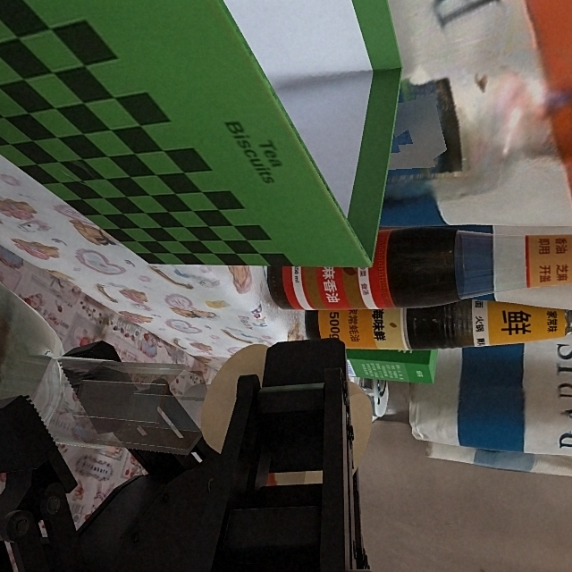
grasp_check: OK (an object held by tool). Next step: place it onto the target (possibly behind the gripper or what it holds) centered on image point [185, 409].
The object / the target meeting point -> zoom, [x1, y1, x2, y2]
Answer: [110, 300, 300, 490]
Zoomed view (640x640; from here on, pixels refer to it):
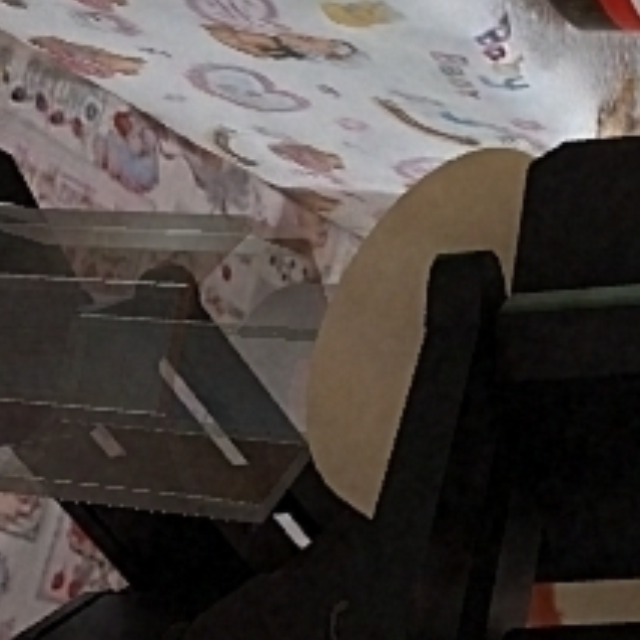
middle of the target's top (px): (255, 369)
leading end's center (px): (448, 328)
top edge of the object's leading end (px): (515, 148)
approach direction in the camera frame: [-0.91, 0.03, 0.40]
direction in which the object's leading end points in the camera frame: [-0.77, -0.27, 0.58]
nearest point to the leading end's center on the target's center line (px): (421, 382)
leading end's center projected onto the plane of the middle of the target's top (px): (285, 317)
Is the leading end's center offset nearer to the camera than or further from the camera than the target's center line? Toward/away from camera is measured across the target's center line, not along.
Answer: further
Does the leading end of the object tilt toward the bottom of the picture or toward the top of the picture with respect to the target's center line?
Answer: up
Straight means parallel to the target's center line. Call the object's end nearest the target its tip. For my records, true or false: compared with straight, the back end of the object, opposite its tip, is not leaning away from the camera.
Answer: True
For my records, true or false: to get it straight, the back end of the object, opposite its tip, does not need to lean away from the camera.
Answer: False
